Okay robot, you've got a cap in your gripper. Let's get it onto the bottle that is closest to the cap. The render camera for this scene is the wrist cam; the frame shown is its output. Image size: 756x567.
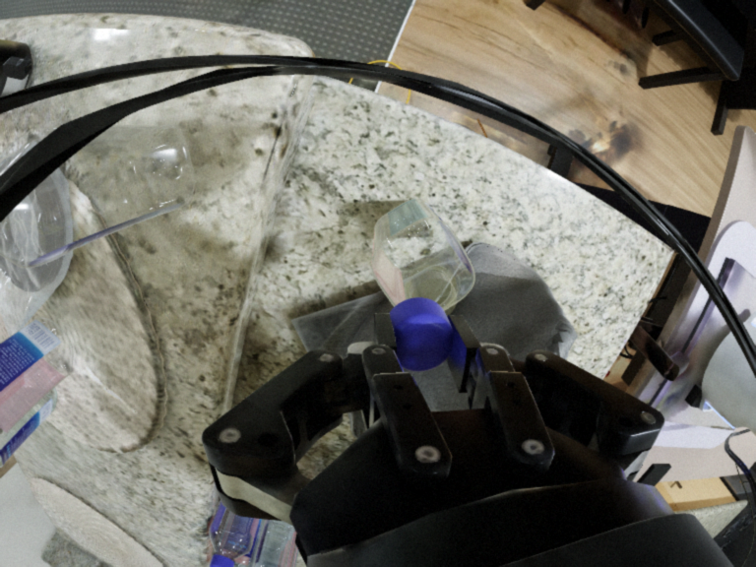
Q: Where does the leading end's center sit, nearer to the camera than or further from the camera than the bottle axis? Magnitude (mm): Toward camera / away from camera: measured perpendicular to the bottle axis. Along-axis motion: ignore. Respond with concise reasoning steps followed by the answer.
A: Leading end at [416, 326], bottle at [434, 300]
Gap along the axis ≈ 22.7 mm
Pushed straight on, it lands at [412, 307]
Its miss has a component of 1.2 px further from the camera
Scale that way ≈ 1.66 px/mm
Offset = 1.2 / 1.66 = 0.7 mm
=> 0.7 mm further
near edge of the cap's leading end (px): [408, 298]
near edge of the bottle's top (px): [429, 278]
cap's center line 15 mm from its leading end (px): [421, 341]
